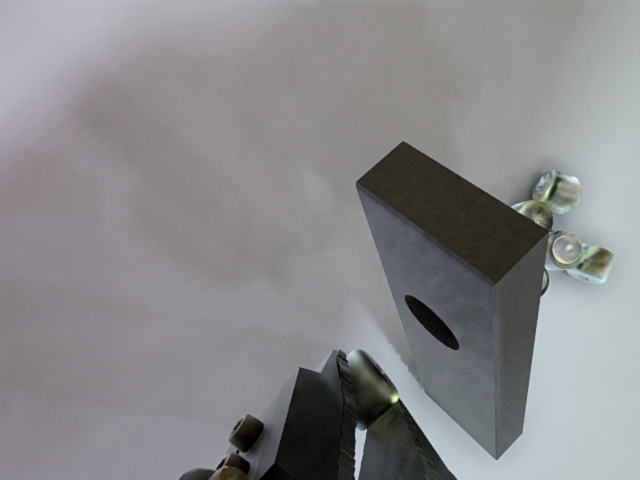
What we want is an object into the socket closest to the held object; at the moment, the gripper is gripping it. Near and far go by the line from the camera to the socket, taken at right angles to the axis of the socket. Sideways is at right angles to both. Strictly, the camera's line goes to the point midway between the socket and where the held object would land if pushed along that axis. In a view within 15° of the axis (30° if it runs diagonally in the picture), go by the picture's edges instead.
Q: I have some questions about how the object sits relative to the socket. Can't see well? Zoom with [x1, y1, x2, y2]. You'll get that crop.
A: [330, 250, 530, 450]
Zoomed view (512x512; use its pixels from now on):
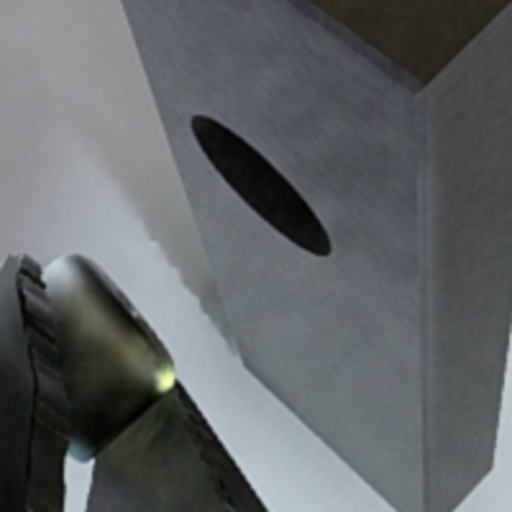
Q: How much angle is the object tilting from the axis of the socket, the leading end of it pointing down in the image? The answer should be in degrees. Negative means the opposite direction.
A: 4
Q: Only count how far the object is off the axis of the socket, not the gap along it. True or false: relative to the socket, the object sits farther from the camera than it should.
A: False
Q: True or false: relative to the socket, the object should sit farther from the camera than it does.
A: True
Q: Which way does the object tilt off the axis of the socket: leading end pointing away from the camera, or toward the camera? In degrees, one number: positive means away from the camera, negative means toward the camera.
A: -11
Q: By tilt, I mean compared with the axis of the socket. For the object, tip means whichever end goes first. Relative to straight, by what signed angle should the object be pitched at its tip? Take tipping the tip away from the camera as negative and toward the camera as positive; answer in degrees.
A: -11°
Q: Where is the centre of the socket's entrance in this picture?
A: (259,185)
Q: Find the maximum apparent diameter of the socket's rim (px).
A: 194 px
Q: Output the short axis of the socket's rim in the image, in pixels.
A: 45 px
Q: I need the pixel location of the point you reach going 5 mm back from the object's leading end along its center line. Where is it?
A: (87,344)
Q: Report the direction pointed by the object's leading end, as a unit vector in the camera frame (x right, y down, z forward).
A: [0.76, -0.65, 0.00]
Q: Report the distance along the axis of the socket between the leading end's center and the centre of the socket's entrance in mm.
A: 16.5 mm
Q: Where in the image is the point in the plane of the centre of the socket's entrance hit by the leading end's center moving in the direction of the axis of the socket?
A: (264,178)
